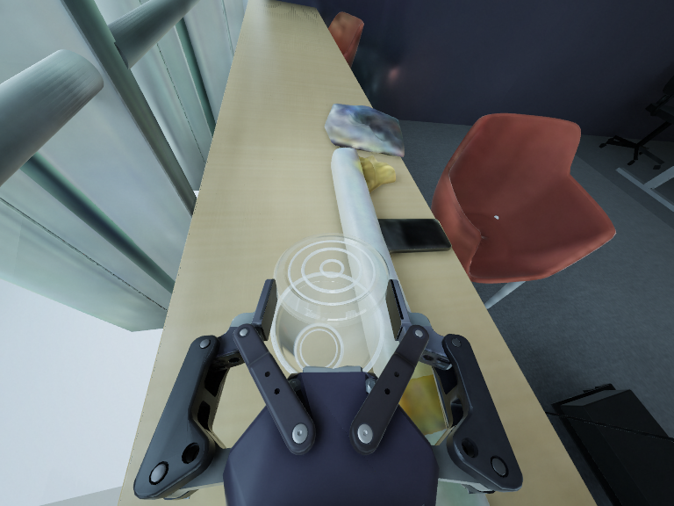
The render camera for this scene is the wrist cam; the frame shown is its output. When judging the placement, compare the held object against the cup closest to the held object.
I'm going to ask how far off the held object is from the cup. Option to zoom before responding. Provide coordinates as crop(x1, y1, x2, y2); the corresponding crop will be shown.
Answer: crop(160, 190, 470, 500)
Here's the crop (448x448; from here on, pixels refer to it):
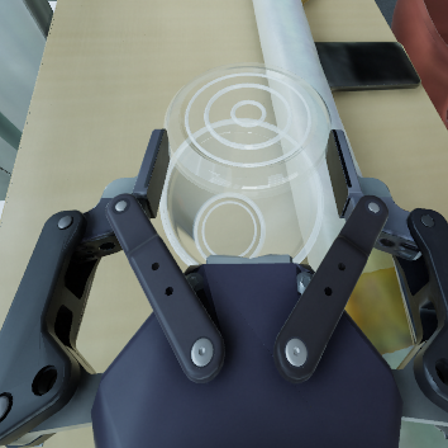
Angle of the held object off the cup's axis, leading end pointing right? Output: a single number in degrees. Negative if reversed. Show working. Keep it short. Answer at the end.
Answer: Leading end at (248, 122)
10 mm back along its center line: (248, 110)
If it were straight, that would be at (250, 113)
The difference has a component of 3.0 px left
At about 1.76 px/mm, that's 3.0 / 1.76 = 1.7 mm
Its upper end leans asin(1.7 / 10) = 10° that way, so its leading end points right
Answer: 10
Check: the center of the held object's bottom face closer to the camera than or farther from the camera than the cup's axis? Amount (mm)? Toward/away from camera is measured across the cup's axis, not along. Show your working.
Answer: Leading end at (248, 122), cup at (245, 189)
Gap along the axis ≈ 14.8 mm
Pushed straight on, it lands at (245, 133)
Its miss has a component of 53.0 px farther from the camera
Scale that way ≈ 1.58 px/mm
Offset = 53.0 / 1.58 = 33.5 mm
Answer: farther, 33.5 mm
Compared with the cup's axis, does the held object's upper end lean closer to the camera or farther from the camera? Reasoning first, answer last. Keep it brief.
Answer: Leading end at (248, 122)
10 mm back along its center line: (248, 110)
If it were straight, that would be at (250, 113)
The difference has a component of 2.8 px farther from the camera
At about 1.51 px/mm, that's 2.8 / 1.51 = 1.9 mm
Its upper end leans asin(1.9 / 10) = 11° that way, so its leading end points closer to the camera
Answer: farther
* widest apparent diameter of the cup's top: 170 px
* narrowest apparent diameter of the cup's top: 163 px
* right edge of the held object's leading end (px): (331, 138)
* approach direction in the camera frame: [-0.14, 0.56, 0.82]
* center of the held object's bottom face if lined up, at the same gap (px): (248, 180)
